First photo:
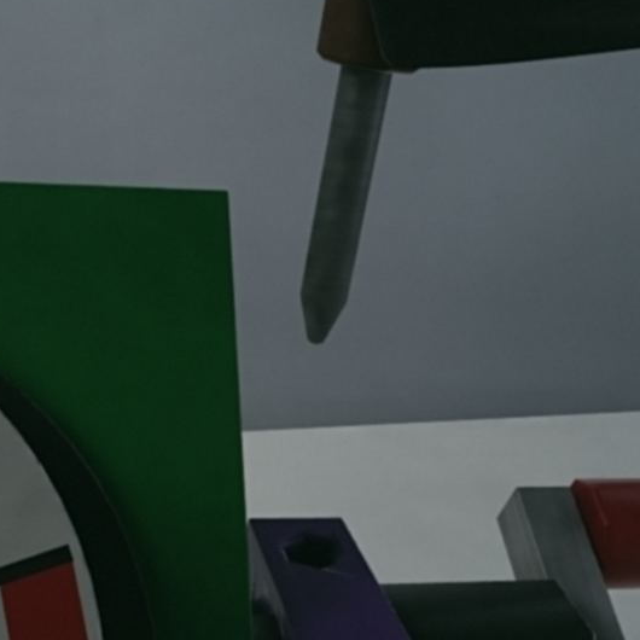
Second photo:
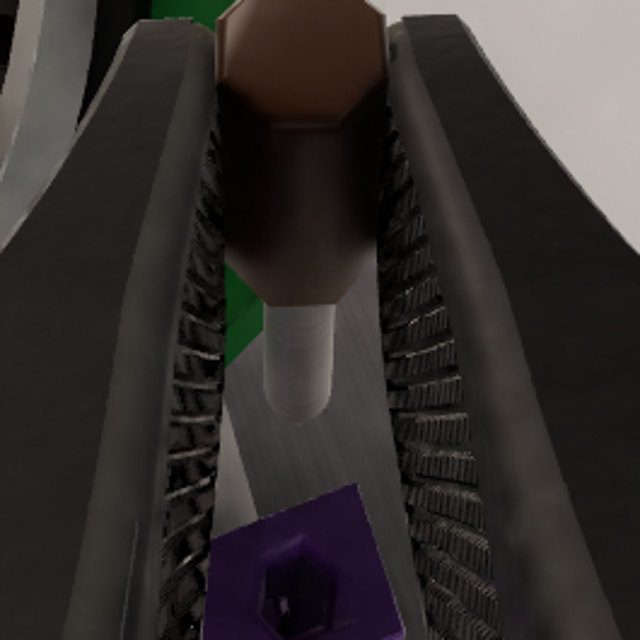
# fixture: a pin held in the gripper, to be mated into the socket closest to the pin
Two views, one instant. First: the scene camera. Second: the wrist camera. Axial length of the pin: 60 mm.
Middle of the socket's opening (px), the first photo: x=311, y=549
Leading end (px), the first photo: x=315, y=342
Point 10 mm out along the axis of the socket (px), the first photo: x=319, y=484
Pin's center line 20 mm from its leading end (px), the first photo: x=344, y=186
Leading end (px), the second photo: x=297, y=413
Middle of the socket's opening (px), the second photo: x=292, y=589
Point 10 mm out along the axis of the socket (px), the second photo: x=293, y=545
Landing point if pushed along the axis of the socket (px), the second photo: x=294, y=556
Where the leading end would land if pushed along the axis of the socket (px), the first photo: x=291, y=545
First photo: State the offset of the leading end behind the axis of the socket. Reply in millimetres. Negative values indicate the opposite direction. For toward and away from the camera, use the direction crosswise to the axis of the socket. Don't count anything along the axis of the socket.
+0.3
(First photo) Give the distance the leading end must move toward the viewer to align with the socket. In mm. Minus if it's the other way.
+0.3
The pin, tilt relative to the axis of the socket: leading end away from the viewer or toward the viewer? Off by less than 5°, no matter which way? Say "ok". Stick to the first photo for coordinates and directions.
ok
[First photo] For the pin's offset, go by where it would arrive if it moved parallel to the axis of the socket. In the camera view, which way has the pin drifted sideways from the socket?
To the left
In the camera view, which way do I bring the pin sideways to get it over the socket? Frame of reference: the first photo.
To the right
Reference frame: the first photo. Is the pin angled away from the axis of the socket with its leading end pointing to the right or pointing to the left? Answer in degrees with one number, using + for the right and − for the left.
-4
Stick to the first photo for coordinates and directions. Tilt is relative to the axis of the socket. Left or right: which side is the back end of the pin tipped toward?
Right
